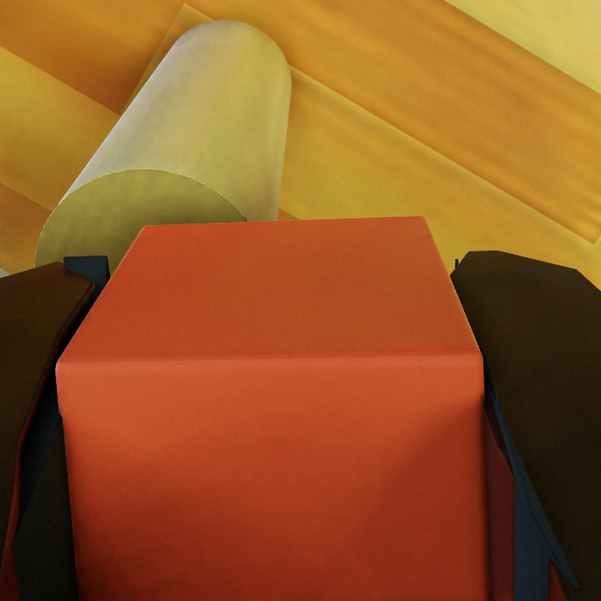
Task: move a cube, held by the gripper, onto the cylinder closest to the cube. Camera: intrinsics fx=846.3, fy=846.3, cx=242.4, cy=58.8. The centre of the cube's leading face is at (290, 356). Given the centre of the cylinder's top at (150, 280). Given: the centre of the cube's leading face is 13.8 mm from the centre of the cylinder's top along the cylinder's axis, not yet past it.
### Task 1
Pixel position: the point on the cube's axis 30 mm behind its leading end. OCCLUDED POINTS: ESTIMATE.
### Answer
(275, 552)
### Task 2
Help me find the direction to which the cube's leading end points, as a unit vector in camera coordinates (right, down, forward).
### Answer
[0.09, -0.11, 0.99]
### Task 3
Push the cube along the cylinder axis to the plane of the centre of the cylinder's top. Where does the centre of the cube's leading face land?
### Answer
(293, 289)
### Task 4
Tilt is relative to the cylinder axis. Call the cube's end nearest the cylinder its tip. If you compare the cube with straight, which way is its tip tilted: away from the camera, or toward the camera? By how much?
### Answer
Away from the camera, 8 degrees
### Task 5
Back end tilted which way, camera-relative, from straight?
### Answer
Toward the camera.
